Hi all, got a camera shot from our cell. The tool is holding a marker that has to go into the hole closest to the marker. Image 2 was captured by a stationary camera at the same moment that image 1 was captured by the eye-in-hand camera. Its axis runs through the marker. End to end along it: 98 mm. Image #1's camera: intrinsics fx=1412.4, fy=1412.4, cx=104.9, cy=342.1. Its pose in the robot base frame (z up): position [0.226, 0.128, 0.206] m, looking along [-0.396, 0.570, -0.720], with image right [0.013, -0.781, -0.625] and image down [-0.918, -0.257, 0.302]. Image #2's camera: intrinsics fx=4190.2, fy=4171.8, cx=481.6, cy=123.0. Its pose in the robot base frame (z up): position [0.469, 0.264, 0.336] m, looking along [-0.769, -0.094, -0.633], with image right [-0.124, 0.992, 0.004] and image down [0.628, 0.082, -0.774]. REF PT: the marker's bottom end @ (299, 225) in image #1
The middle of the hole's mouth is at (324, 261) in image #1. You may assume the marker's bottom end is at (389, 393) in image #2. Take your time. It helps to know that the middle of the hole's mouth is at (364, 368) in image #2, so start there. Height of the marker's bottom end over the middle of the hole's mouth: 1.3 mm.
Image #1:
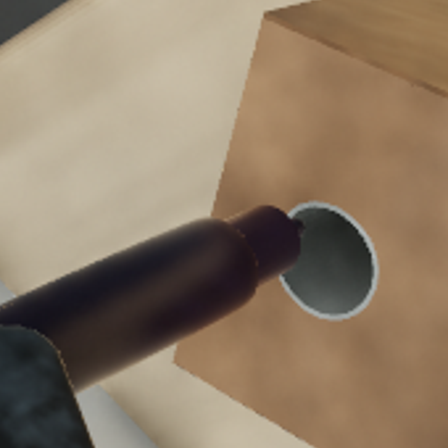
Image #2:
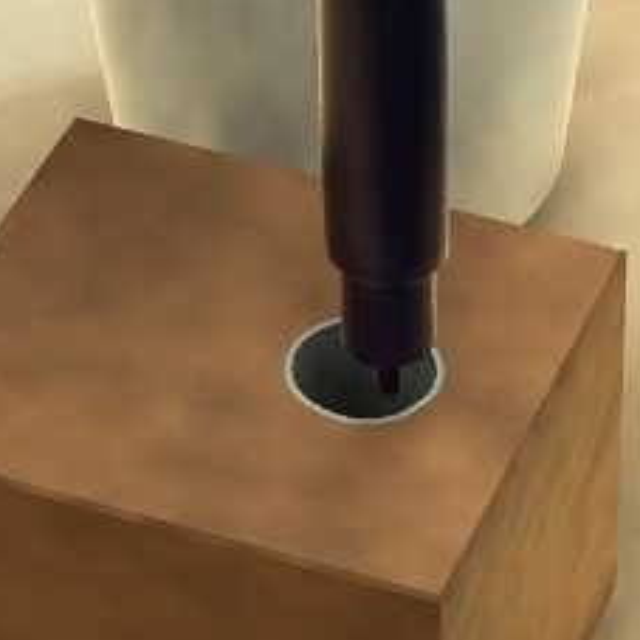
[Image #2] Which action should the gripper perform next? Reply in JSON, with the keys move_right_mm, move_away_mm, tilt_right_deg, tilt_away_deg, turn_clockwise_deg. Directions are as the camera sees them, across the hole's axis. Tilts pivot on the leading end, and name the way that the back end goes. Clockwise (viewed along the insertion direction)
{"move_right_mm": -2.5, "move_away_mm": 5.1, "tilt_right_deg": 0, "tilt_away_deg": -1, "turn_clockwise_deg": 0}
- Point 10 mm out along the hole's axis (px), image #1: (283, 282)
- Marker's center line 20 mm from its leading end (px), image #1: (214, 267)
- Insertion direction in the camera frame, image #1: [0.62, -0.30, 0.72]
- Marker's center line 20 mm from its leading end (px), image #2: (385, 239)
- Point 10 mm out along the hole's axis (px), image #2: (362, 294)
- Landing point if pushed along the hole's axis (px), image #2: (389, 402)
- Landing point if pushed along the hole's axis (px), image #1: (305, 223)
